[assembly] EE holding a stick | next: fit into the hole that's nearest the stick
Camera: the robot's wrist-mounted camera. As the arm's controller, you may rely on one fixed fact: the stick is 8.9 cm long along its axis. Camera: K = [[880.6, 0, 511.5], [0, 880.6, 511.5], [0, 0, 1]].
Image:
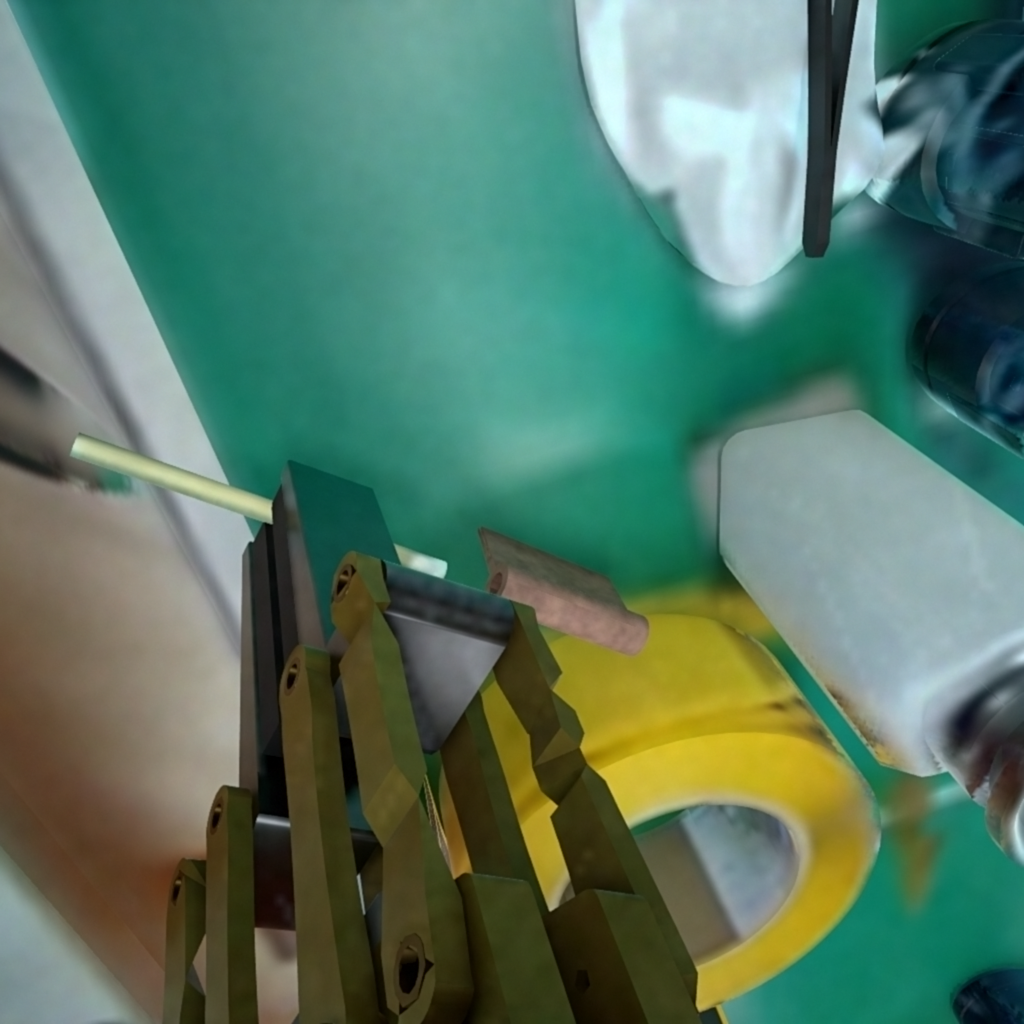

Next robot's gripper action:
Move the stick 2.0 mm toward the top of the picture and 2.6 mm to the near side. Then guide it straight in.
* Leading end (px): [442, 571]
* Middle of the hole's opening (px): [496, 583]
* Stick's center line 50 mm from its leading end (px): [250, 505]
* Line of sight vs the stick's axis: 68.9°
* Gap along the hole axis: 14.1 mm
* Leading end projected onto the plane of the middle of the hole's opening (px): [489, 589]
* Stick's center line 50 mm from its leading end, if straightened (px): [251, 501]
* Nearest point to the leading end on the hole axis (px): [448, 565]
